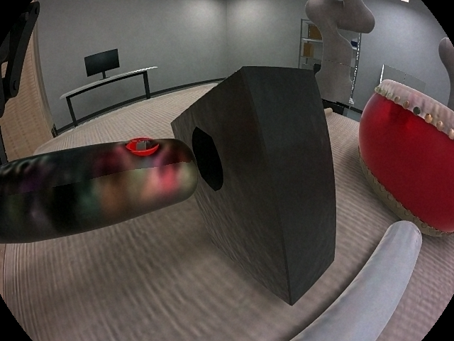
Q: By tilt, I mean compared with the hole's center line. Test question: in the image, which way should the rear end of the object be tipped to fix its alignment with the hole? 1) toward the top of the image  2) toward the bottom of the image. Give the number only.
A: 2
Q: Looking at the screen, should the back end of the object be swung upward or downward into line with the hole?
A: downward
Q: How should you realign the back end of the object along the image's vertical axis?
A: Tilt it down
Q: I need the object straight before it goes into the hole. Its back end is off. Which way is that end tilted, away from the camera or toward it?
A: Toward the camera.
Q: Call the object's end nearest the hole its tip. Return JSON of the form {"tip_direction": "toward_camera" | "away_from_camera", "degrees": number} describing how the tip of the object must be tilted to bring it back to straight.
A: {"tip_direction": "toward_camera", "degrees": 9}
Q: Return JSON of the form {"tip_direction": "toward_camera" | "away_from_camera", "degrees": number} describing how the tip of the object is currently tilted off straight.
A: {"tip_direction": "away_from_camera", "degrees": 9}
